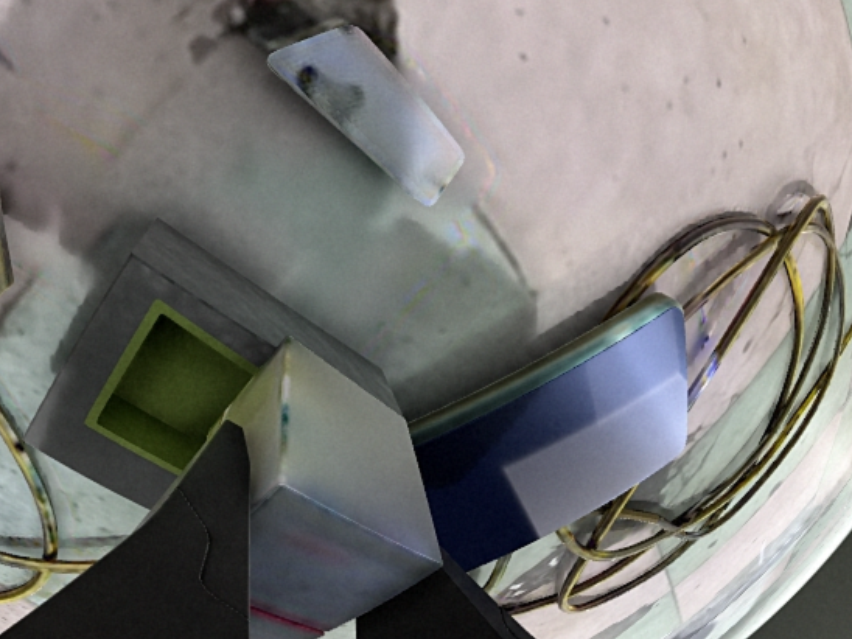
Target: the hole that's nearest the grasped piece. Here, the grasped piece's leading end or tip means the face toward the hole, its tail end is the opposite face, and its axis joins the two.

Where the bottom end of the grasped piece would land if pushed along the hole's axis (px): (304, 406)
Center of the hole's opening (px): (195, 414)
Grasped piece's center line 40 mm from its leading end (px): (308, 566)
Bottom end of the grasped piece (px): (307, 424)
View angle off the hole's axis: 39°
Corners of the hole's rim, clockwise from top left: (161, 313), (309, 404), (223, 490), (88, 418)
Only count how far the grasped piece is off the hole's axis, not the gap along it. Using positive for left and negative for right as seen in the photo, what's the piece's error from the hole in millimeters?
-28 mm
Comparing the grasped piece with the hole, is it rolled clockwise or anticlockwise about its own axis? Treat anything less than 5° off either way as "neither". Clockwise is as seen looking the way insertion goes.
neither
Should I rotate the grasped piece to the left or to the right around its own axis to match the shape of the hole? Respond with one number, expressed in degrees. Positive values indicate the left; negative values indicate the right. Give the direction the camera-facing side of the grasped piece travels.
0
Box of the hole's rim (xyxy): [88, 313, 309, 490]
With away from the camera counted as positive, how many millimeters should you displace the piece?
2 mm
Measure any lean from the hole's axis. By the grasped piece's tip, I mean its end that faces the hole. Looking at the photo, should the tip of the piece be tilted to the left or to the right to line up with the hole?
To the left.
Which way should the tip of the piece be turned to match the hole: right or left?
Left
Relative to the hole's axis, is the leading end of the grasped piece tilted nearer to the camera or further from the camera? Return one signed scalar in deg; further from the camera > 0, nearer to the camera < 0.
-1
